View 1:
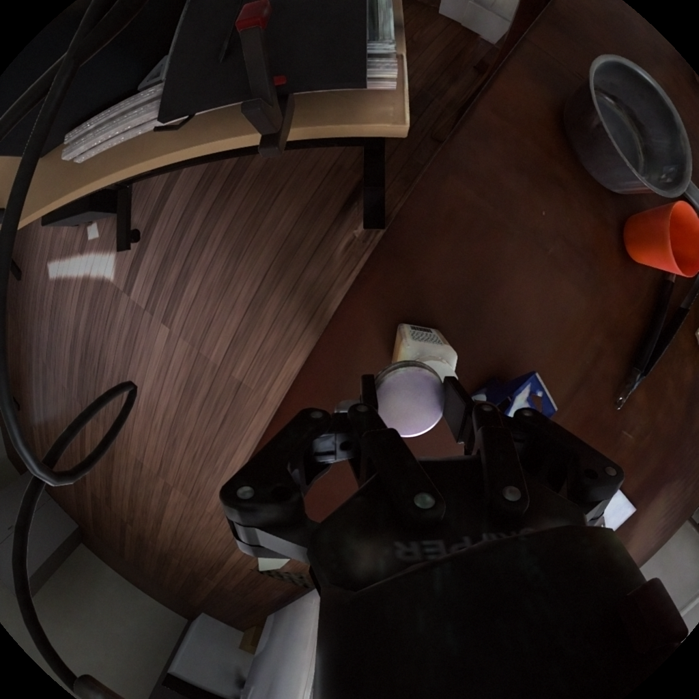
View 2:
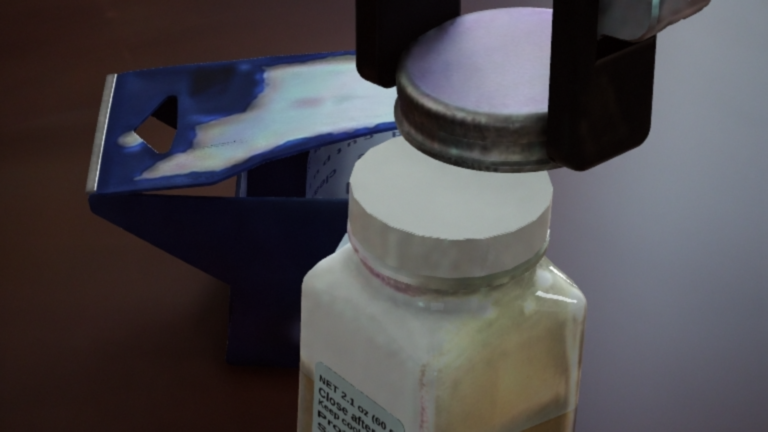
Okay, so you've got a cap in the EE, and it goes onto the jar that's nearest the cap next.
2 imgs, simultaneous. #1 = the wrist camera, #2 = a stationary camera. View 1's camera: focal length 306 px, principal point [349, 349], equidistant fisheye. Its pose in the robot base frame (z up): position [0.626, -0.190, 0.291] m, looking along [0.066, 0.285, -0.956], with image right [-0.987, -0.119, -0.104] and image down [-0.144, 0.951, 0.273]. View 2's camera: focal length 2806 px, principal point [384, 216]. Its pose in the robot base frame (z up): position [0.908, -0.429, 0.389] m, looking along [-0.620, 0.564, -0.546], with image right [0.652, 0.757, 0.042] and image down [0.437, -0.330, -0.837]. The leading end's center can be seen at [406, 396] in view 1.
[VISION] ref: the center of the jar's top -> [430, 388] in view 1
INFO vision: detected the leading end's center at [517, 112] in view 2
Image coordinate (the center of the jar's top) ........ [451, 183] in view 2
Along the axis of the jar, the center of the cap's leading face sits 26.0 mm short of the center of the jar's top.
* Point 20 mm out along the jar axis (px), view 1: [435, 400]
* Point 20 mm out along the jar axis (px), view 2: [457, 93]
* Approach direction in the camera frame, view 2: [-0.04, 0.84, 0.55]
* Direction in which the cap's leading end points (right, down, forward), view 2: [0.05, 0.85, 0.52]
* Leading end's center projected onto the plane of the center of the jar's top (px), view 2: [507, 232]
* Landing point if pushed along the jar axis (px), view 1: [403, 380]
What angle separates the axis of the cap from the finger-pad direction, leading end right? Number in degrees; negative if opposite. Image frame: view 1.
0
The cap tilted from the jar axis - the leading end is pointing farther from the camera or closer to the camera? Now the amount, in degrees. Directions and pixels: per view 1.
Farther, 1°
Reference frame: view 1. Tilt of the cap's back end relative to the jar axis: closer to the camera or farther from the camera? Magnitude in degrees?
Closer, 1°
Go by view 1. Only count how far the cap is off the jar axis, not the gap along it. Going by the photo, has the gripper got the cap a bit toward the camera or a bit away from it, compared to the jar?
A bit toward the camera, 10.7 mm.
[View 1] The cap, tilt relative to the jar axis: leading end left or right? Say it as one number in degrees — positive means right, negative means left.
-6
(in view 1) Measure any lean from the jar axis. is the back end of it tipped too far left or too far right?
right
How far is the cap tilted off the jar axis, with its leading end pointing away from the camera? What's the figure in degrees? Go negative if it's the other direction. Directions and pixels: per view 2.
-1
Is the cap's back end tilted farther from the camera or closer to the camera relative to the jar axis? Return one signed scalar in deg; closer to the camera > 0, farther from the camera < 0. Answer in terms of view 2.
-1
